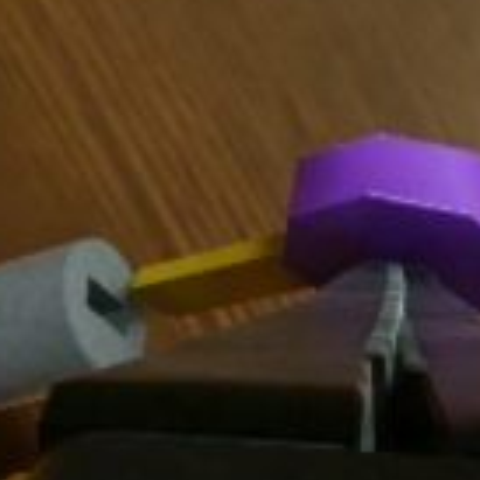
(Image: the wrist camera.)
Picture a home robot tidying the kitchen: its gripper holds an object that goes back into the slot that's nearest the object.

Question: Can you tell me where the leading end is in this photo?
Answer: [142, 297]
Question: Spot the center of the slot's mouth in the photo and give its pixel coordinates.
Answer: [107, 307]
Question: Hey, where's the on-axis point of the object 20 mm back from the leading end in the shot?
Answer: [264, 268]
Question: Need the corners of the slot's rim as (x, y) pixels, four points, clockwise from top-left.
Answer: [88, 274], [129, 309], [127, 339], [85, 304]
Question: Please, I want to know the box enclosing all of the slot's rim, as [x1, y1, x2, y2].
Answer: [85, 274, 129, 339]
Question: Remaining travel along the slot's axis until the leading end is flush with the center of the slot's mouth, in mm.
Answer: 1.9 mm
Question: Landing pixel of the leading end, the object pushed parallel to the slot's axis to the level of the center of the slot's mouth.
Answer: [129, 301]
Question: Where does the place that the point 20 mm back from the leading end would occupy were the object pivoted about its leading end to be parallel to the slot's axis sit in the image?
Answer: [284, 258]
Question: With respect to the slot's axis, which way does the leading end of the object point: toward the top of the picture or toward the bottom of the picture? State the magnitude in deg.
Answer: 1 degree up
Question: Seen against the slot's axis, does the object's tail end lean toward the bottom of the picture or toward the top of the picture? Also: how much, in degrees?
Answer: 1 degree down
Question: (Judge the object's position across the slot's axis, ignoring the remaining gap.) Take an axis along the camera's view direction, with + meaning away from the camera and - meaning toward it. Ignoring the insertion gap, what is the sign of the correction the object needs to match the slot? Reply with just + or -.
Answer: -
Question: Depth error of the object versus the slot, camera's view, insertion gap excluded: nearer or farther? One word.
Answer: farther
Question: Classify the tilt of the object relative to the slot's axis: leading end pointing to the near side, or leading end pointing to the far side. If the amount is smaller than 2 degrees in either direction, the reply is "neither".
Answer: far side
